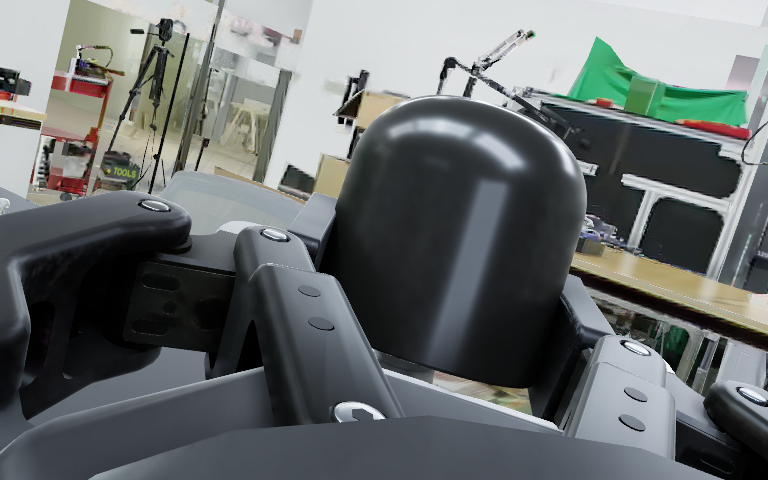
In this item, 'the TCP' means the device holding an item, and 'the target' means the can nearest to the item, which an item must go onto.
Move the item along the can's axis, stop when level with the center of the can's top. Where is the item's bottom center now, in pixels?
x=410, y=365

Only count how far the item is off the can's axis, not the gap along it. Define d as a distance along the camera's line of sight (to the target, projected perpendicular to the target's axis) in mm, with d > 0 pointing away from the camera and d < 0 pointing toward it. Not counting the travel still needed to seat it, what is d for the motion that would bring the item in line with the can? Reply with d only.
3

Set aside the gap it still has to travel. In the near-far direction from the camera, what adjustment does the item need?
Move it farther from the camera.

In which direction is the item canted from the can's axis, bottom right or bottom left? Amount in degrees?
Left, 1°

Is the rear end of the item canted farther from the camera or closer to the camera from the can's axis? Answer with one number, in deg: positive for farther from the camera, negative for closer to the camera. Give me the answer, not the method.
8

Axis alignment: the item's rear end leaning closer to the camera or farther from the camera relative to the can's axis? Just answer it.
Farther

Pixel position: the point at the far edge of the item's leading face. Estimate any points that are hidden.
x=419, y=330

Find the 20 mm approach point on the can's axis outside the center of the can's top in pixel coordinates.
x=425, y=273

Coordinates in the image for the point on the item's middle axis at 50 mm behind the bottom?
x=486, y=126

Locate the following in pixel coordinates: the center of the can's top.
x=399, y=357

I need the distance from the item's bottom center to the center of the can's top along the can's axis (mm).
5 mm

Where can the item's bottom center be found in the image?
x=416, y=343

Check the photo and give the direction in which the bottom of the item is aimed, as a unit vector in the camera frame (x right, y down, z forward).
[-0.30, 0.95, 0.01]
